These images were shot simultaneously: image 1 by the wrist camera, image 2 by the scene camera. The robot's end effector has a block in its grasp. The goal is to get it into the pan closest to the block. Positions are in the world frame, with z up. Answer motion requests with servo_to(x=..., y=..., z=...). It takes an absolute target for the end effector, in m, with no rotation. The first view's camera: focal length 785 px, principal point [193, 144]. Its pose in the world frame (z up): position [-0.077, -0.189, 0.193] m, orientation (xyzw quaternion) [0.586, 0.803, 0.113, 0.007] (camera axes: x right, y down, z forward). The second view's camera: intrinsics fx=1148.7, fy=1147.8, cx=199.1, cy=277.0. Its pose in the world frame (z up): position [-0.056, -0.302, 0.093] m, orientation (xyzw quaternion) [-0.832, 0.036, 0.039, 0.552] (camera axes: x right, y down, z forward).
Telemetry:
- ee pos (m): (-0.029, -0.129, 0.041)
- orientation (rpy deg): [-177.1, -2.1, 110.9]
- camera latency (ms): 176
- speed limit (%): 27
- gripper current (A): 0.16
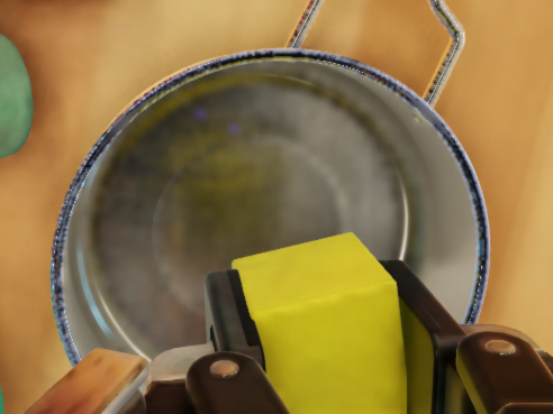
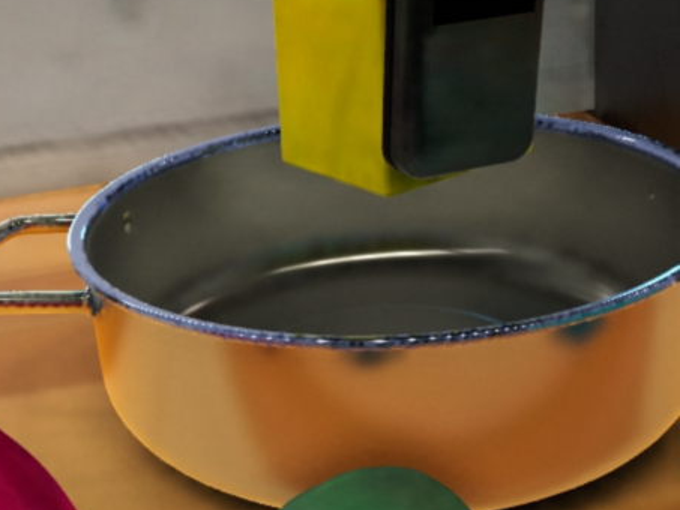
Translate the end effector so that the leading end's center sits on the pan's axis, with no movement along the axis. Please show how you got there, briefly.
Now at (-0.029, -0.129, 0.041)
Move by (-0.004, -0.006, 0.000)
x: -0.029 - 0.004 = -0.033
y: -0.129 - 0.006 = -0.135
z: 0.041 + 0.000 = 0.041
So: servo_to(x=-0.033, y=-0.135, z=0.041)
